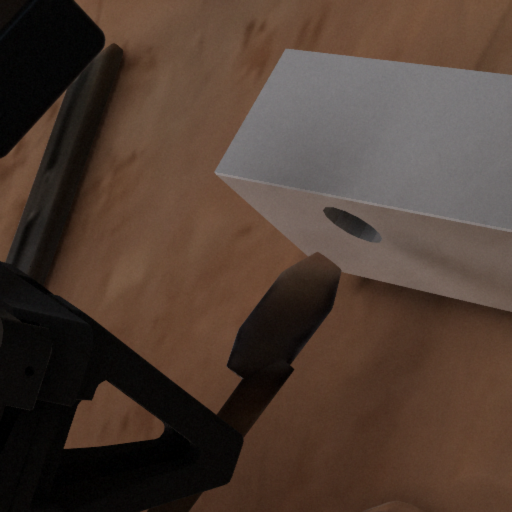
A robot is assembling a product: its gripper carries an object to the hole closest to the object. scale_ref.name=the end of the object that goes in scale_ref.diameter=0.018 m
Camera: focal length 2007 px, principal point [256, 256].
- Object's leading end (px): [329, 261]
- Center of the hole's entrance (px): [352, 225]
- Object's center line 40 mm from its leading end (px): [244, 375]
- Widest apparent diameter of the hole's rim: 66 px
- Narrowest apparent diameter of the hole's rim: 18 px
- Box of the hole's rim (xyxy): [323, 207, 381, 242]
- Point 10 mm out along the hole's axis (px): [336, 254]
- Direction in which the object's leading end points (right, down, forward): [0.59, -0.80, 0.09]
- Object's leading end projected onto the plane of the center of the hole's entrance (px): [350, 222]
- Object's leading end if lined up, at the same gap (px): [331, 263]
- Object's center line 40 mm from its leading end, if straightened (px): [261, 382]
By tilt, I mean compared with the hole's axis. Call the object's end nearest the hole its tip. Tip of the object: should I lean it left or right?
Left.
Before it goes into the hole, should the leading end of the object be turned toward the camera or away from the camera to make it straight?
away
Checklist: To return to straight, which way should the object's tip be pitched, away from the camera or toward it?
The tip should be pitched 8.3° away from the camera.
